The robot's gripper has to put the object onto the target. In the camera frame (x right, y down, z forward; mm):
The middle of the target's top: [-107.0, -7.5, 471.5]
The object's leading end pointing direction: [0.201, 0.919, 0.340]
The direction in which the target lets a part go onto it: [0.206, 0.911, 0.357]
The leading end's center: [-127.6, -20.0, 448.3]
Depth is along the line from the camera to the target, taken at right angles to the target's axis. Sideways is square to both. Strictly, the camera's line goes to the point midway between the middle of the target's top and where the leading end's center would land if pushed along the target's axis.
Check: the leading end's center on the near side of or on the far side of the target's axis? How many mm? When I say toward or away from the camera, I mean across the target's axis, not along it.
near side, 10.9 mm

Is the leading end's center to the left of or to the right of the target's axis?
left

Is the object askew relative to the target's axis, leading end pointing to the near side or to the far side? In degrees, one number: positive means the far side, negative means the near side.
-1
